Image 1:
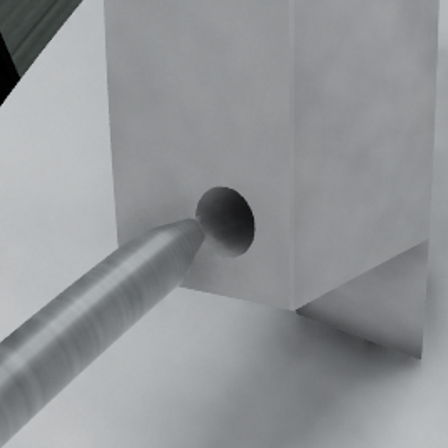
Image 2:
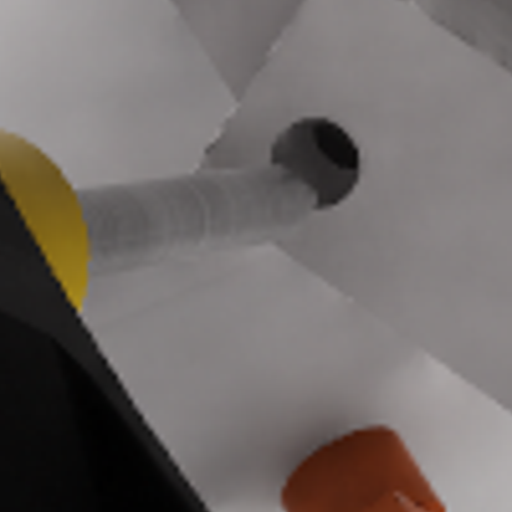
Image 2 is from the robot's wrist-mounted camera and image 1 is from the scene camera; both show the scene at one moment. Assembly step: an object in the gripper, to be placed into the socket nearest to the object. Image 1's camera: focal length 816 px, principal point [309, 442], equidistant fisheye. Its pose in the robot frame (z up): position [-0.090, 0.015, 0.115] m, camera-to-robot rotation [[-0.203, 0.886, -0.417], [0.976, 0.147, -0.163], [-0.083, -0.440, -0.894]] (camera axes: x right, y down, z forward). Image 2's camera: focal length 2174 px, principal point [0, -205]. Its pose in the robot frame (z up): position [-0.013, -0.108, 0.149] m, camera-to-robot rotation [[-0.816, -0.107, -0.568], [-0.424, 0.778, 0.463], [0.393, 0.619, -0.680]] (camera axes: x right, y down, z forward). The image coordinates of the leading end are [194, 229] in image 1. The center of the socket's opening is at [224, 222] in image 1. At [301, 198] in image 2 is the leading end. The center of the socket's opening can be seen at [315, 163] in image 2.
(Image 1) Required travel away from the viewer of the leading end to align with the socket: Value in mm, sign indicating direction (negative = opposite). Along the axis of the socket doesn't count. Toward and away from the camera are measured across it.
1.8
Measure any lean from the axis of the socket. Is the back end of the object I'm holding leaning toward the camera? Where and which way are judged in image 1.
No.
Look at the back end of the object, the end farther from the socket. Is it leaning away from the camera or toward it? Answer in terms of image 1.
Away
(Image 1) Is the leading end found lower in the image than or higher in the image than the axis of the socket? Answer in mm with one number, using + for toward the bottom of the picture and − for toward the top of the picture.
-0.3
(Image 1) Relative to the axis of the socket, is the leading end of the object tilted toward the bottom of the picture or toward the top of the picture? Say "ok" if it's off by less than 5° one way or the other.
Up
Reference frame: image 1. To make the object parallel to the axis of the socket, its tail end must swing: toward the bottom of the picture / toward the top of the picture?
Up
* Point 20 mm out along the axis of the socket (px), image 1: [81, 276]
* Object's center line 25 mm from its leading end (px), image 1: [11, 384]
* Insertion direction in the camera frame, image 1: [0.52, -0.42, 0.74]
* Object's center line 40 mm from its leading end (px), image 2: [68, 236]
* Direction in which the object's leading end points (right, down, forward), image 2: [0.50, 0.10, 0.86]
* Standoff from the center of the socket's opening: 6.7 mm
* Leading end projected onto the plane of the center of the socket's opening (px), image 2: [314, 185]
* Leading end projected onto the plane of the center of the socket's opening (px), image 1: [236, 214]
